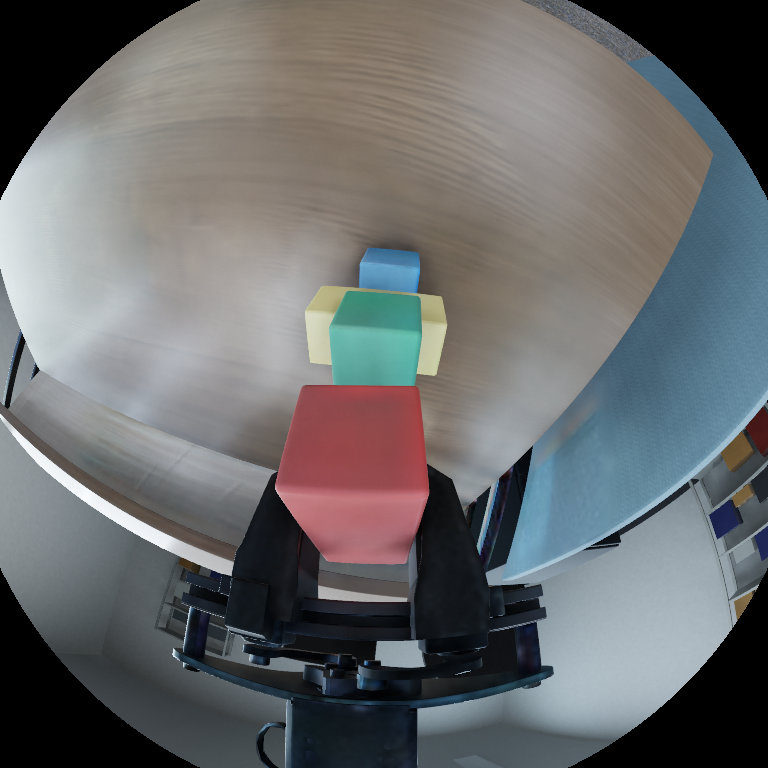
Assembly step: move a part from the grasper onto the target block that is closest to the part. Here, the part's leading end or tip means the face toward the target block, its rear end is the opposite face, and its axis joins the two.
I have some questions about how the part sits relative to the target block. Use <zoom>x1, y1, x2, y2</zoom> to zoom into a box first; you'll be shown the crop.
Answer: <zoom>210, 340, 550, 680</zoom>
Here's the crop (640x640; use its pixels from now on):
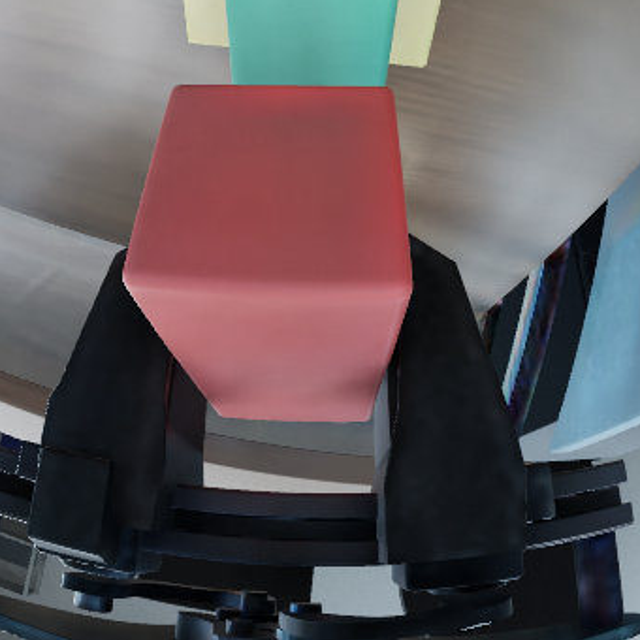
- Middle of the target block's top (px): (305, 112)
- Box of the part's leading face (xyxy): [171, 79, 394, 290]
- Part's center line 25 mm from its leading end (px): (284, 351)
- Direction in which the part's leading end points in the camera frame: [0.01, -0.68, 0.73]
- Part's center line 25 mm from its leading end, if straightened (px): (270, 349)
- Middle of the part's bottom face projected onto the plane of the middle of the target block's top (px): (307, 112)
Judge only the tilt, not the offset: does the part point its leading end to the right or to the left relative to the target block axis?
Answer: Left
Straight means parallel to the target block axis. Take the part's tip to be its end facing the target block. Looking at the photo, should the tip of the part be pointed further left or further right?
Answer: It should be pointed further right.
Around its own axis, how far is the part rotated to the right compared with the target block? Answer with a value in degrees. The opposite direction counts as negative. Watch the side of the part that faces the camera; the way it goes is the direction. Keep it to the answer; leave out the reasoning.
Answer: -2.5
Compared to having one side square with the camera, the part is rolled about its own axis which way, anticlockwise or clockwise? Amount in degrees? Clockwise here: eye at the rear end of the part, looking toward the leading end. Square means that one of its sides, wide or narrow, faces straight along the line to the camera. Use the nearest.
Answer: Anticlockwise, 4.7°
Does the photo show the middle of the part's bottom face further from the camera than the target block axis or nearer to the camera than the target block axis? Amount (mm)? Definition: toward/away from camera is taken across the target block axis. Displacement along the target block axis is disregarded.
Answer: Nearer, 0.1 mm
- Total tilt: 4.7°
